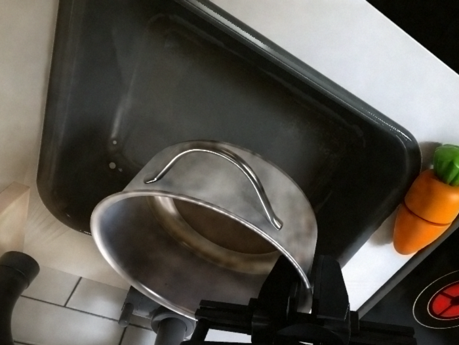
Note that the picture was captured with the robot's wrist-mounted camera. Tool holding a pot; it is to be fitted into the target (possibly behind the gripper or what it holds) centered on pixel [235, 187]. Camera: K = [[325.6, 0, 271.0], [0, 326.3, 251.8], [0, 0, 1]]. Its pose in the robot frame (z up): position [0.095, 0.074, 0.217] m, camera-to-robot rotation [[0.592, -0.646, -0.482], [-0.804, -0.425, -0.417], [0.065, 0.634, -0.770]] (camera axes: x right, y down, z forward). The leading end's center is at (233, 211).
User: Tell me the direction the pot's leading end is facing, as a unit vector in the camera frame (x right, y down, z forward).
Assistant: [0.27, -0.77, 0.58]

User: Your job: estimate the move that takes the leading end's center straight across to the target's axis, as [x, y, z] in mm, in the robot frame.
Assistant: [-0.4, -0.9, 0.0]

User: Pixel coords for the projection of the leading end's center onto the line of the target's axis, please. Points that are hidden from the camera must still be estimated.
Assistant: (234, 212)

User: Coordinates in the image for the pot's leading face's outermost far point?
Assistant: (236, 257)

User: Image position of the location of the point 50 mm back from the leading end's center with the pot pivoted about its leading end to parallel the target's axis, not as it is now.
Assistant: (230, 264)

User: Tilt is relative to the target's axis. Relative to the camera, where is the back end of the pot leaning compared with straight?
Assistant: Away from the camera

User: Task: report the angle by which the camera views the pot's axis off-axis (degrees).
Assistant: 50 degrees

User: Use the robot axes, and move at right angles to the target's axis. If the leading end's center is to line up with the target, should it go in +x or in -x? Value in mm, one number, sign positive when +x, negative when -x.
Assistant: -0.4

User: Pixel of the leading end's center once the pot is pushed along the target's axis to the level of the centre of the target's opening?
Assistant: (234, 186)

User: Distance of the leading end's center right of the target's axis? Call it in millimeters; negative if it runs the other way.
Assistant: -0.6

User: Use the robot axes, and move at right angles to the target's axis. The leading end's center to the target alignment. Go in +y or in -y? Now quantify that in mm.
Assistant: -y, 0.9 mm

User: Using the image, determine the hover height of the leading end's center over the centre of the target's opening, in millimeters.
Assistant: 33.4 mm

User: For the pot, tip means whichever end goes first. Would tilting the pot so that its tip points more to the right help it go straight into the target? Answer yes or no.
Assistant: no

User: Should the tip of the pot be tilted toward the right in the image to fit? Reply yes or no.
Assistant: no

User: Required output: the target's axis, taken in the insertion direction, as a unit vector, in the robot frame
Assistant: [0.00, 0.00, -1.00]

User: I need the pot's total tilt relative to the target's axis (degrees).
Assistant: 23 degrees
